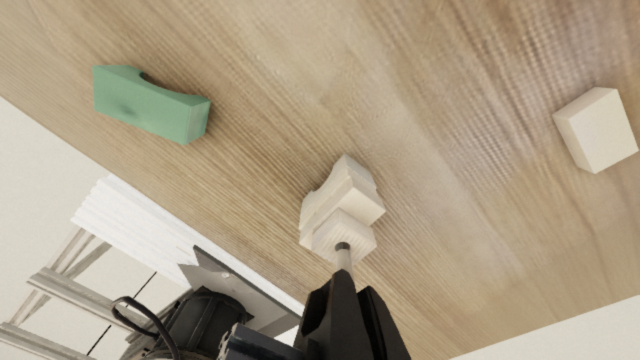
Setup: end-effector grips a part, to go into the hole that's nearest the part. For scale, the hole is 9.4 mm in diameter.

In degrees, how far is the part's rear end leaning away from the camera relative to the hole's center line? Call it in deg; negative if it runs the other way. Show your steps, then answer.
If it were straight, the part would be seen about 46° from end-on
It's seen about 45° from end-on
Its rear end leans 46 - 45 = 1° towards the camera, so its leading end points away from the camera
Answer: -1

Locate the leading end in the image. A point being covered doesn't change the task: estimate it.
(343, 254)

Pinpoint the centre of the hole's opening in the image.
(342, 248)

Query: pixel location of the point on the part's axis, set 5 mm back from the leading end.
(343, 260)

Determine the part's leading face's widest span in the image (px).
15 px

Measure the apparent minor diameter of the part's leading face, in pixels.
11 px

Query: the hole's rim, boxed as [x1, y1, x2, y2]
[335, 242, 350, 253]

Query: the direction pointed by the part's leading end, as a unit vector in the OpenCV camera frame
[0.02, -0.45, 0.89]

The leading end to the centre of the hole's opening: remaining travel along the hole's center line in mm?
3.4 mm

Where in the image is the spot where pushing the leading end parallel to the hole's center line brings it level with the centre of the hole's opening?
(342, 250)
